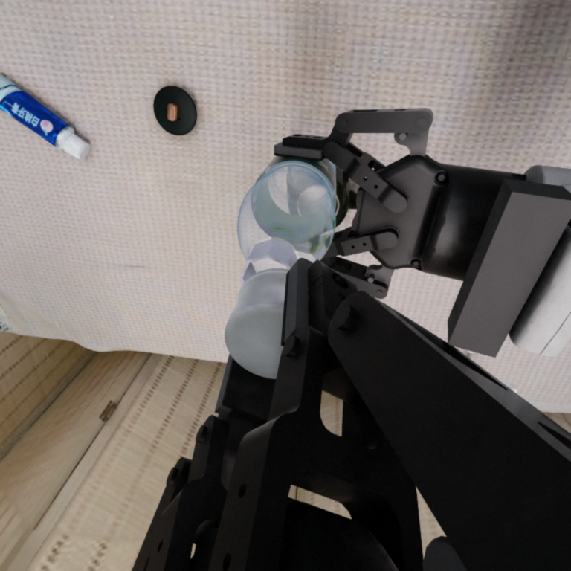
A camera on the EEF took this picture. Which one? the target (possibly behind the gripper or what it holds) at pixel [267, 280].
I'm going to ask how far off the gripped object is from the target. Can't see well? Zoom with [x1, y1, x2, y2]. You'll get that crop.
[160, 160, 390, 390]
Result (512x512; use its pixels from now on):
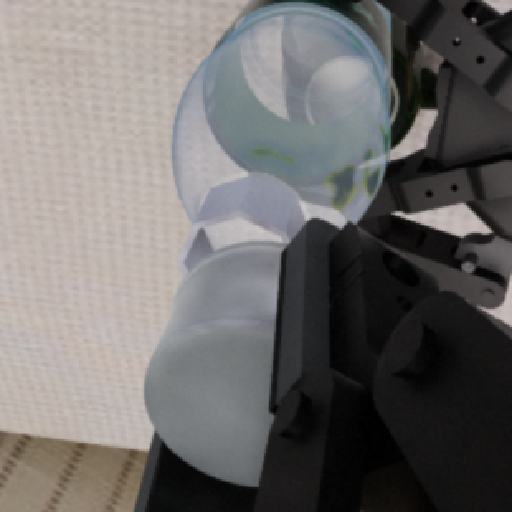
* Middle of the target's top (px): (239, 268)
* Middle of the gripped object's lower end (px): (271, 327)
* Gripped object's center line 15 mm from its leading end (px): (255, 384)
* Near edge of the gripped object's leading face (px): (296, 244)
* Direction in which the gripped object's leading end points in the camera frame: [0.16, -0.53, 0.83]
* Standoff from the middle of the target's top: 31.5 mm
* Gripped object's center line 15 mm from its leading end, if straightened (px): (258, 385)
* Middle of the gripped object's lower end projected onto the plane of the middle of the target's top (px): (292, 236)
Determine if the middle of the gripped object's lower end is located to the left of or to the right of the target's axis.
Right
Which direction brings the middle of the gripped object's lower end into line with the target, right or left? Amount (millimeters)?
8.9 mm left
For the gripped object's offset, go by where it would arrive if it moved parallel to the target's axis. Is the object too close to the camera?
Yes.
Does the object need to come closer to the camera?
No.
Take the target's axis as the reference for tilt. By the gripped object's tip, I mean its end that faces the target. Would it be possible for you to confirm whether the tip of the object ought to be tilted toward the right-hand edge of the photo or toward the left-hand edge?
It ought to be tilted toward the left-hand edge.
